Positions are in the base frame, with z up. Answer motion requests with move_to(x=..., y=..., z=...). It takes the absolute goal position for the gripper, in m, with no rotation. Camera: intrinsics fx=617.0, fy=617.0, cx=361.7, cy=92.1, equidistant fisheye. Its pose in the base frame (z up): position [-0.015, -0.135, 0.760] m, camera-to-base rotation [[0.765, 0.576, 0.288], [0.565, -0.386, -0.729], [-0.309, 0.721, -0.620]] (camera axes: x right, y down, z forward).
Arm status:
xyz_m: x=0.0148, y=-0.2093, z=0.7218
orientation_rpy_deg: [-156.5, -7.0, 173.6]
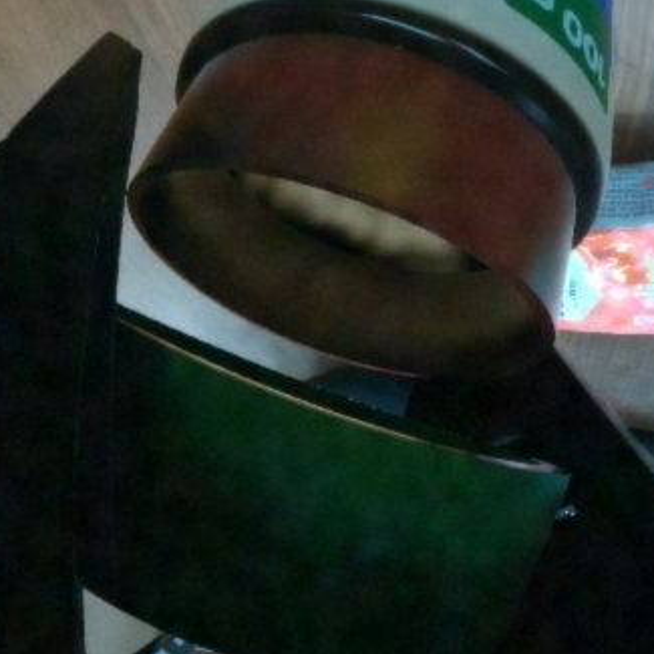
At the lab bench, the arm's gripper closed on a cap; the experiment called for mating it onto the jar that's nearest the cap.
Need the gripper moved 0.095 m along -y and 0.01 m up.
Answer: move_to(x=0.0148, y=-0.3043, z=0.7318)
